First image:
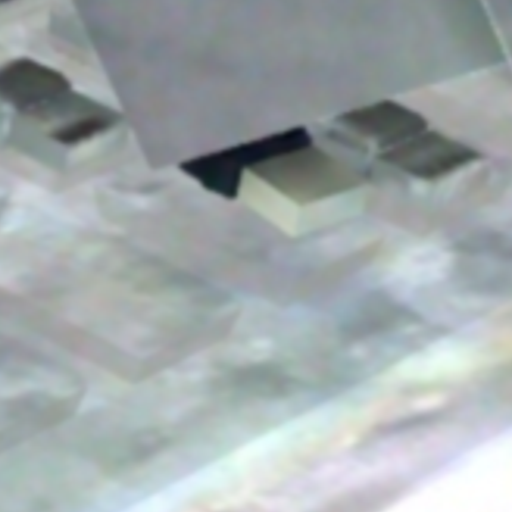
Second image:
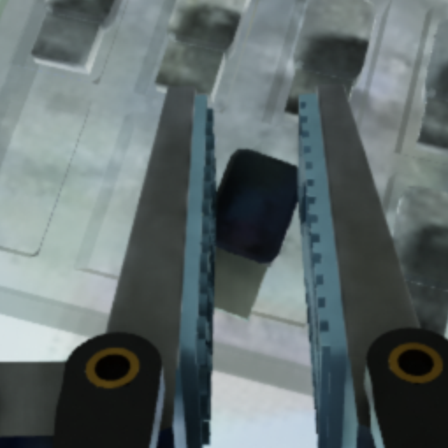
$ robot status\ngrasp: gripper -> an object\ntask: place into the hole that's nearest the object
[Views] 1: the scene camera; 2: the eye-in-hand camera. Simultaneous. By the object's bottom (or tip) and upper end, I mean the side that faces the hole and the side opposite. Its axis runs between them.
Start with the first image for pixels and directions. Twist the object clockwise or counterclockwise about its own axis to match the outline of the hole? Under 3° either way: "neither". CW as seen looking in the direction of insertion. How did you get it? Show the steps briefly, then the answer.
Across its bottom, its midline runs from [166, 124] to [325, 235]
Matched to the hole, that would run from [159, 126] to [333, 232]
So it's rolled about 5° clockwise
Final answer: Counterclockwise
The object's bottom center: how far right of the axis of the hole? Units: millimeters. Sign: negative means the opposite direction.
0.6
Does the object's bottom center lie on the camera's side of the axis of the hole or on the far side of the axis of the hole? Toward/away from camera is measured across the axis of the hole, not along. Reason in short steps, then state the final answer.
The first image: bottom at [244, 178], hole at [237, 205]
The second image: bottom at [245, 237], hole at [282, 230]
Let g be the gap along the axis, d the offset away from the first image's camera, and s the offset to the right in the first image
s ≈ 0.6 mm
In the first image it looks 3.4 mm out along the axis: 0.88 g + 0.47 d = 3.4
In the second image it looks -7.0 mm across the axis (right is positive): 0.92 d + 0.39 s = -7.0
Solving: g = 8.1 mm, d = -7.9 mm
Final answer: Camera's side
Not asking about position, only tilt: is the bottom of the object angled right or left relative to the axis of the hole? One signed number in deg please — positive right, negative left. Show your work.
Bottom at [244, 178]
10 mm back along its center line: [260, 108]
If it were straight, that would be at [251, 106]
The difference has a component of 9.0 px right
At about 8.21 px/mm, that's 9.0 / 8.21 = 1.1 mm
Its upper end leans asin(1.1 / 10) = 6° that way, so its bottom points left
Final answer: -6
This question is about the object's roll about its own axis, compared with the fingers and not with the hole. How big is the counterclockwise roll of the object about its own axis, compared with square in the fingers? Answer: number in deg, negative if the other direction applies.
-21
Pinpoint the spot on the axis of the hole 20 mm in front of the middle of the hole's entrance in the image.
[250, 63]
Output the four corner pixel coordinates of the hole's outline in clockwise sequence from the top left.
[84, 180], [187, 133], [392, 231], [291, 282]
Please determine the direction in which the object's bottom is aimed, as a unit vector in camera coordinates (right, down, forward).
[-0.20, 0.85, 0.48]
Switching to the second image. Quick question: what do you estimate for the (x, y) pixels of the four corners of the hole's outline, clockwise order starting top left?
[256, 139], [352, 161], [310, 329], [209, 303]
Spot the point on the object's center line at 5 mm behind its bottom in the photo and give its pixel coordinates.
[244, 231]
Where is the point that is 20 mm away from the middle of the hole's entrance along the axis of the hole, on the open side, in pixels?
[281, 196]
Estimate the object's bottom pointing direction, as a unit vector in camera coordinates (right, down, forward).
[0.01, 0.28, 0.96]
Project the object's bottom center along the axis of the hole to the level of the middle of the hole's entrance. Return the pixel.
[246, 249]
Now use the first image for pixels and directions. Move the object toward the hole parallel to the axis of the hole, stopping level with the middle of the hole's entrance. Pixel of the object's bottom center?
[239, 236]
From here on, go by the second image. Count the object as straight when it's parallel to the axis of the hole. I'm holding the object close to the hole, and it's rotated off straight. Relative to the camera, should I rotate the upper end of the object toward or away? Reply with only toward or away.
away
